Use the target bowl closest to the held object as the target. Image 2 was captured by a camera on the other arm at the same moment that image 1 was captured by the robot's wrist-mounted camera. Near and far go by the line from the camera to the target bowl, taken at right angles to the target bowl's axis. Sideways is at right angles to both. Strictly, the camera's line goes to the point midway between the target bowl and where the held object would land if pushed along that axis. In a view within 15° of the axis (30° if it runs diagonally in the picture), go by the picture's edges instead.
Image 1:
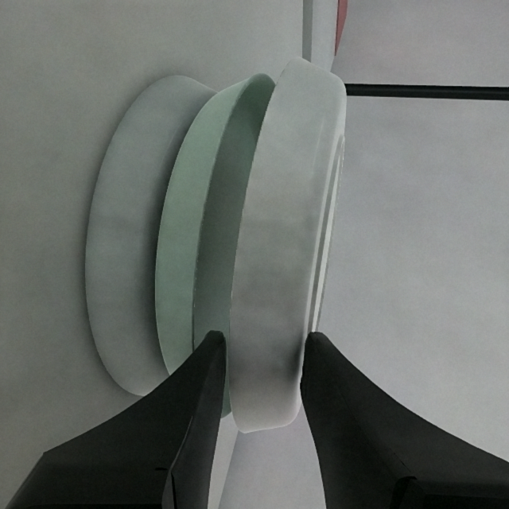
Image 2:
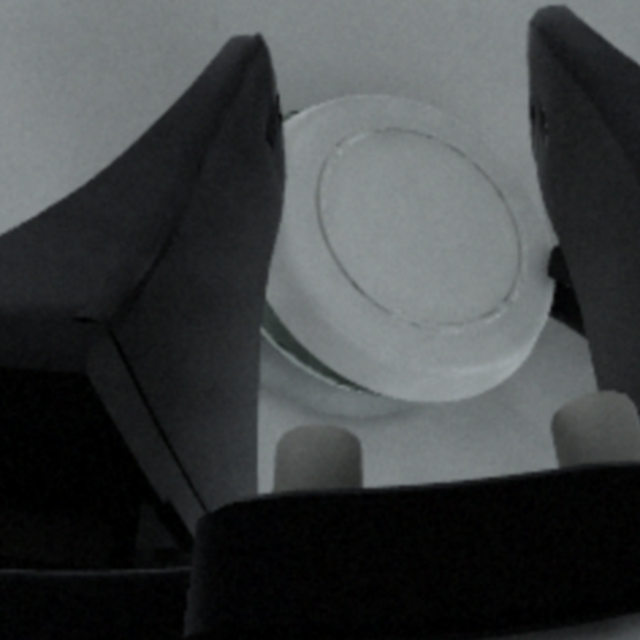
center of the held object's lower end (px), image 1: (285, 249)
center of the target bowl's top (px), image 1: (259, 249)
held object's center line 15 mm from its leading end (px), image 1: (312, 253)
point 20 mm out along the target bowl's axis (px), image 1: (292, 254)
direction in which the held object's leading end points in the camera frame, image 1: [-0.96, -0.15, 0.24]
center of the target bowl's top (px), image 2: (380, 241)
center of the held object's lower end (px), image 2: (405, 241)
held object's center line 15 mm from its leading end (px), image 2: (419, 228)
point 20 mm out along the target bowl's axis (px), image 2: (397, 224)
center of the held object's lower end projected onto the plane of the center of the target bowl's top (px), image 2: (391, 254)
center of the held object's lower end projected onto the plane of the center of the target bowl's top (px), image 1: (256, 245)
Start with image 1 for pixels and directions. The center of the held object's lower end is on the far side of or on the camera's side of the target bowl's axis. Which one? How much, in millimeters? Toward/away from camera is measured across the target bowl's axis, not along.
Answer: 9.3 mm to the camera's side
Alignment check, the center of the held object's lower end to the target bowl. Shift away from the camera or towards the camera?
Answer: away
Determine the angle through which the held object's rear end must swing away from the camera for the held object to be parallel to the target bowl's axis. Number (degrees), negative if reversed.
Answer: 1
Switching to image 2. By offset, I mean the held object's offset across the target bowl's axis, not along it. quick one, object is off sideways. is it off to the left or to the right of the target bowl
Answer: to the right
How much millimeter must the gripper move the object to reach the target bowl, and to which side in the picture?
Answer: 9.4 mm to the left
